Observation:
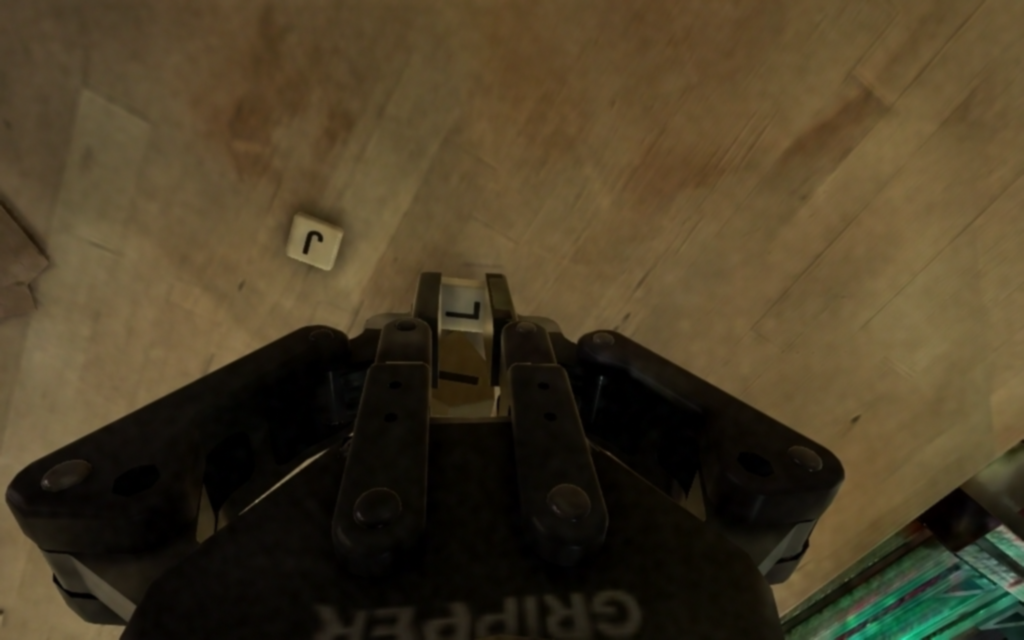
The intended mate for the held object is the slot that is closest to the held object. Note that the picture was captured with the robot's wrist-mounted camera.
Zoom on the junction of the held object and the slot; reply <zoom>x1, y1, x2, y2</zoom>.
<zoom>340, 220, 510, 390</zoom>
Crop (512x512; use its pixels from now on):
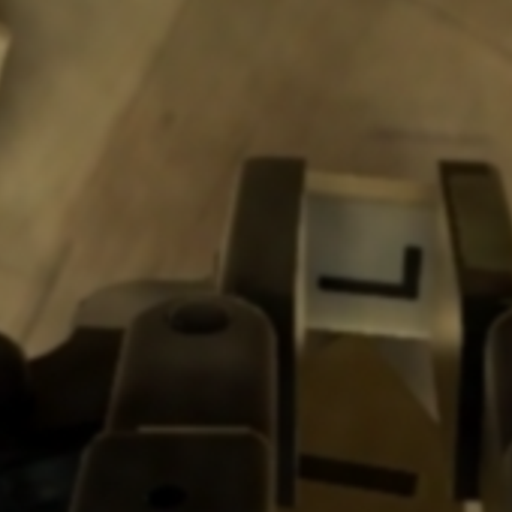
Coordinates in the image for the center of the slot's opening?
[340, 472]
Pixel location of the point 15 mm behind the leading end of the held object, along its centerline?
[375, 217]
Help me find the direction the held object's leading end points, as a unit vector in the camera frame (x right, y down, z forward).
[-0.09, 0.80, 0.59]
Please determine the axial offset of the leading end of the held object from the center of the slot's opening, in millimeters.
24 mm
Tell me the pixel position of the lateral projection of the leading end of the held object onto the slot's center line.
[375, 307]
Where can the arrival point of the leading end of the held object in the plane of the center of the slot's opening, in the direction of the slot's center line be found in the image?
[336, 493]
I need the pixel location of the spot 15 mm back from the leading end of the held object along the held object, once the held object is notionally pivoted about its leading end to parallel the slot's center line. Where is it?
[396, 209]
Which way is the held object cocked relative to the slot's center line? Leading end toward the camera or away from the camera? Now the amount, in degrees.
away, 11°
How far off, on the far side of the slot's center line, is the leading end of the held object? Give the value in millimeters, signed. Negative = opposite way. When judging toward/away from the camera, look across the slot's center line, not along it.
-5
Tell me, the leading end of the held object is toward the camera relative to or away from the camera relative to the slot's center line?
toward
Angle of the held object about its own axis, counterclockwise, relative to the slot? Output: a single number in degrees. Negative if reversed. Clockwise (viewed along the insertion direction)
-3
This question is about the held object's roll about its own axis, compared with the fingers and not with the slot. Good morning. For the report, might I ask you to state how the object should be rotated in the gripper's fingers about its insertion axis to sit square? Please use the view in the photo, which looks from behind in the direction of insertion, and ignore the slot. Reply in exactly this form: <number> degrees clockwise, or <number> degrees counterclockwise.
7 degrees counterclockwise
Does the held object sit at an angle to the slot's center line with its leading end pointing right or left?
right
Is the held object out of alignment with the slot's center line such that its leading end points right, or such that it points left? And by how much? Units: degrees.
right, 8°
